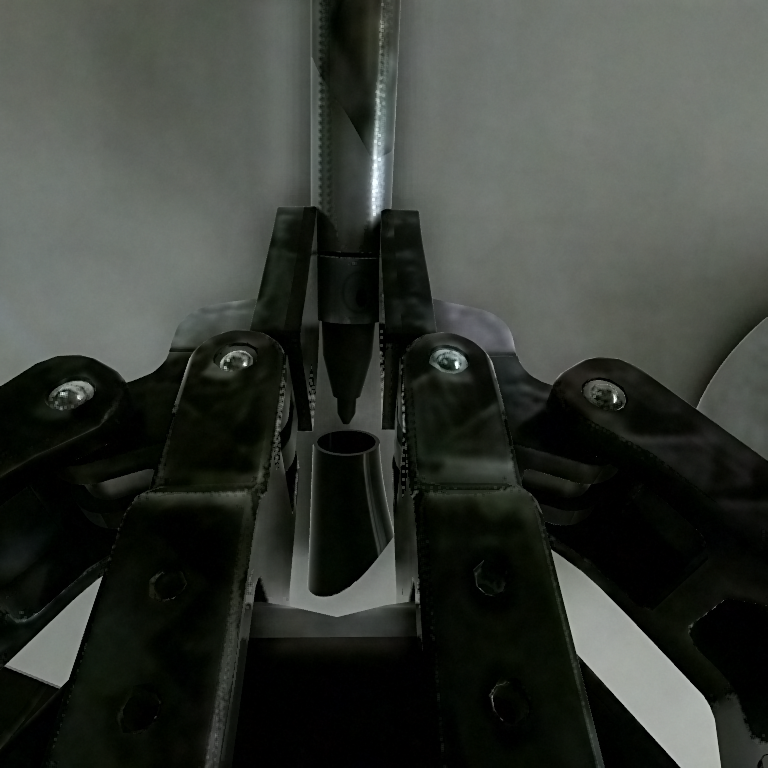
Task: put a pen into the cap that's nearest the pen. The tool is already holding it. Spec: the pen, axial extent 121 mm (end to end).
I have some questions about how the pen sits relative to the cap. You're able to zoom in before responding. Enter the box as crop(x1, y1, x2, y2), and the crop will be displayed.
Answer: crop(190, 270, 470, 550)
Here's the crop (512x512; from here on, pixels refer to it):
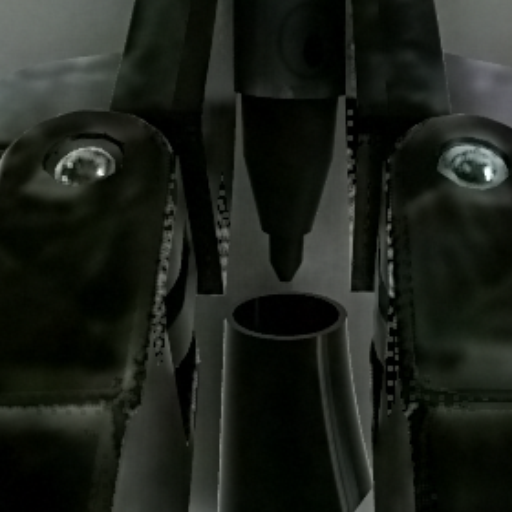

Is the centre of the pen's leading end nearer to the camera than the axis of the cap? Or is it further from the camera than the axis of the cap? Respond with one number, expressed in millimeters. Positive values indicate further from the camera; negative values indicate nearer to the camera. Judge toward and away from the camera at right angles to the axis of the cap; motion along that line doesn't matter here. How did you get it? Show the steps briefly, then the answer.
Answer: Leading end at (285, 282), cap at (286, 314)
Gap along the axis ≈ 7.3 mm
Pushed straight in, it lands at (285, 338)
Its miss has a component of 24.4 px nearer to the camera
Scale that way ≈ 3.27 px/mm
Offset = 24.4 / 3.27 = 7.5 mm
Answer: -7.5

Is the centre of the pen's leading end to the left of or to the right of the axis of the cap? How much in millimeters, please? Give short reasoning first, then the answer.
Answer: Leading end at (285, 282), cap at (286, 314)
Gap along the axis ≈ 7.3 mm
Pushed straight in, it lands at (285, 338)
Its miss has a component of 0.9 px to the left
Scale that way ≈ 8.04 px/mm
Offset = 0.9 / 8.04 = 0.1 mm
Answer: 0.1 mm left

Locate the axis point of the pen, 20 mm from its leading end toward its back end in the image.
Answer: (289, 117)

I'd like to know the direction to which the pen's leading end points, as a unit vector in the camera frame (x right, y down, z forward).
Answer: [-0.04, 0.95, 0.31]

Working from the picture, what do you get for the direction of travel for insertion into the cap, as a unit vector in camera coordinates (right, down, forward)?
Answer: [-0.03, 0.96, 0.29]

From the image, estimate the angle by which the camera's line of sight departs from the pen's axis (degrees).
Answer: 67

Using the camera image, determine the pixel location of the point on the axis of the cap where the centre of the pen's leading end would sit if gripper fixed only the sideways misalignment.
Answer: (286, 260)
